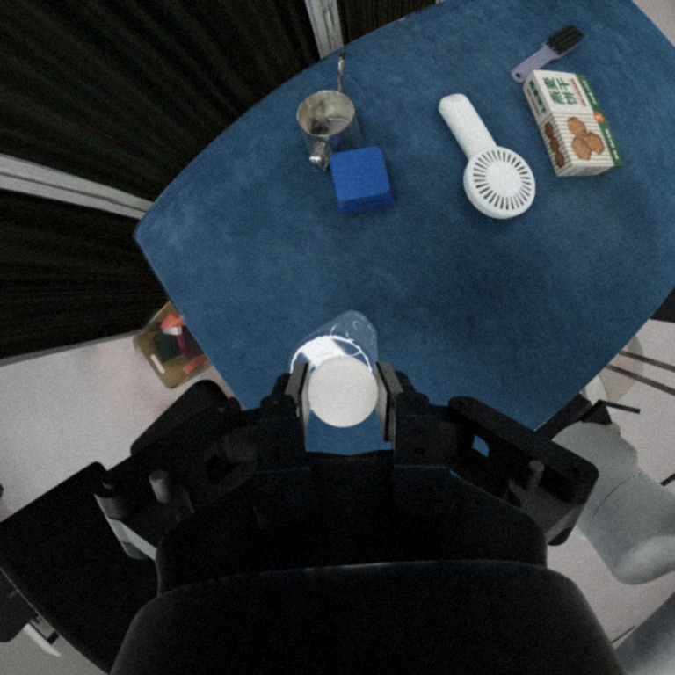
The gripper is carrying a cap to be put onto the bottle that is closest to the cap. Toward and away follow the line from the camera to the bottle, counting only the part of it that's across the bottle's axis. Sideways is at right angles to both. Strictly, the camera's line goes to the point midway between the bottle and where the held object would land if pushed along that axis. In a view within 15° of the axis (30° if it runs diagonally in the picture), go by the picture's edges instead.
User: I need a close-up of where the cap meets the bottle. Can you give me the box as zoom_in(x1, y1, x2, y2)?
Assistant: zoom_in(270, 300, 440, 470)
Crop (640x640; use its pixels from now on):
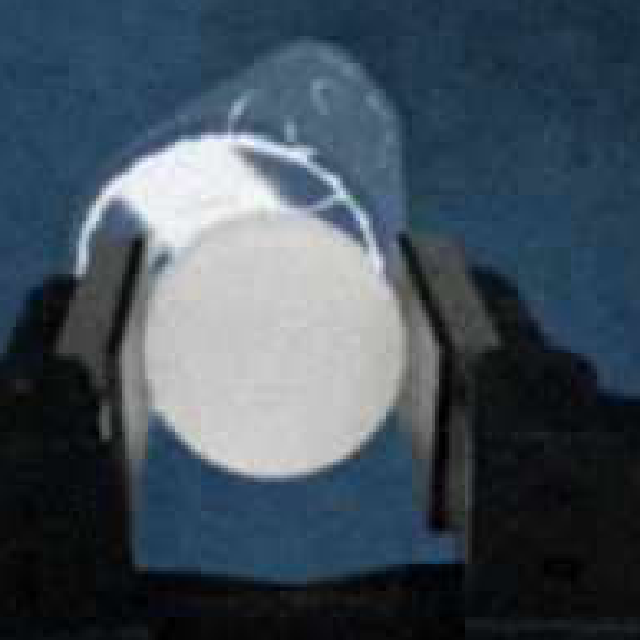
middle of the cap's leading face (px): [271, 333]
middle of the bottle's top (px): [222, 305]
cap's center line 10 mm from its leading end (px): [274, 346]
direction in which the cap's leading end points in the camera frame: [-0.02, 0.00, 1.00]
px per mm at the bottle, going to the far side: 6.1
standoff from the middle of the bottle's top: 32.0 mm
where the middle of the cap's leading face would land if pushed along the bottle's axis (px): [292, 273]

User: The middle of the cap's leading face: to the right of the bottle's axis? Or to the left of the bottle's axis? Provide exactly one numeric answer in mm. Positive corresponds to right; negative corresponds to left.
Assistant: 7.9

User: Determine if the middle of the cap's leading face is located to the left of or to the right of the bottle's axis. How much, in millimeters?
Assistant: right, 7.9 mm

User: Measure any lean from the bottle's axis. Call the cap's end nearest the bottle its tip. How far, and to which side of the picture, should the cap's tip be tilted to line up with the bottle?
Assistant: 4° to the right

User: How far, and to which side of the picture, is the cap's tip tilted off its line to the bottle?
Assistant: 4° to the left

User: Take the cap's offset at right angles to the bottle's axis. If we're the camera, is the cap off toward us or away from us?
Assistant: toward us

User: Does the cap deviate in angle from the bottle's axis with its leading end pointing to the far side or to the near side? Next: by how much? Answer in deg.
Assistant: far side, 11 deg
